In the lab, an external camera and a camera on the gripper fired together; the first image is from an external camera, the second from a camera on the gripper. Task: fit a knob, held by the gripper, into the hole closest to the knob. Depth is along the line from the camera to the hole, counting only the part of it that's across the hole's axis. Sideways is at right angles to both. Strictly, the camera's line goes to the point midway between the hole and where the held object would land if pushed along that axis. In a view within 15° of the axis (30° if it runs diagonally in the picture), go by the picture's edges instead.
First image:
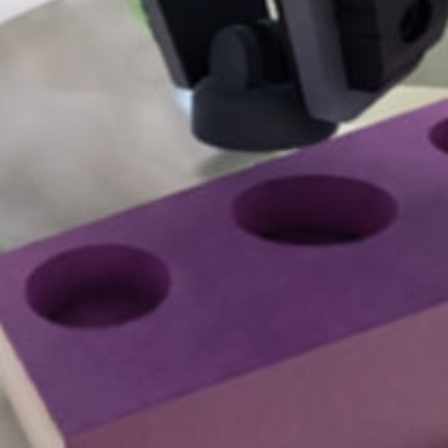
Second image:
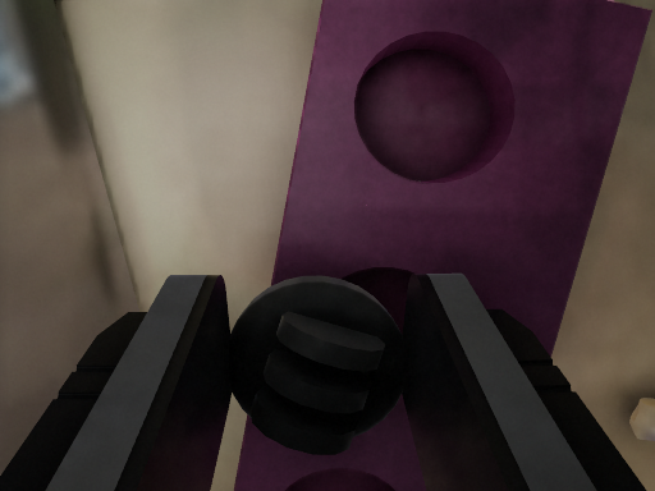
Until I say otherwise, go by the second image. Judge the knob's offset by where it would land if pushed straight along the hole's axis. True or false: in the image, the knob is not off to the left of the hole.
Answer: False
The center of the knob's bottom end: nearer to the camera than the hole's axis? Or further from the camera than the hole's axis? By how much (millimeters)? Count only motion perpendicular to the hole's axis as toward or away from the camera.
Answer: 4.8 mm nearer
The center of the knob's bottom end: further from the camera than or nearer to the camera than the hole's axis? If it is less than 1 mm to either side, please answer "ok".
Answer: Nearer
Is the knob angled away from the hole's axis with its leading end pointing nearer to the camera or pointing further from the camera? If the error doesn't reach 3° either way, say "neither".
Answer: Further
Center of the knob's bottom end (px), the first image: (261, 129)
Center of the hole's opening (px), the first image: (308, 207)
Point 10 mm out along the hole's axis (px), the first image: (309, 159)
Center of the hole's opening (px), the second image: (384, 333)
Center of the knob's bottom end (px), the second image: (316, 348)
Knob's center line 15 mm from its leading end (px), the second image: (317, 381)
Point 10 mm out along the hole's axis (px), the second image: (392, 352)
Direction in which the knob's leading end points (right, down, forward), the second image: [-0.03, -0.08, 1.00]
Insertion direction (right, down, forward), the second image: [-0.02, -0.17, 0.99]
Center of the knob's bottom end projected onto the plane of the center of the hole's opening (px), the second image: (316, 323)
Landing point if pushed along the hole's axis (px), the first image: (262, 185)
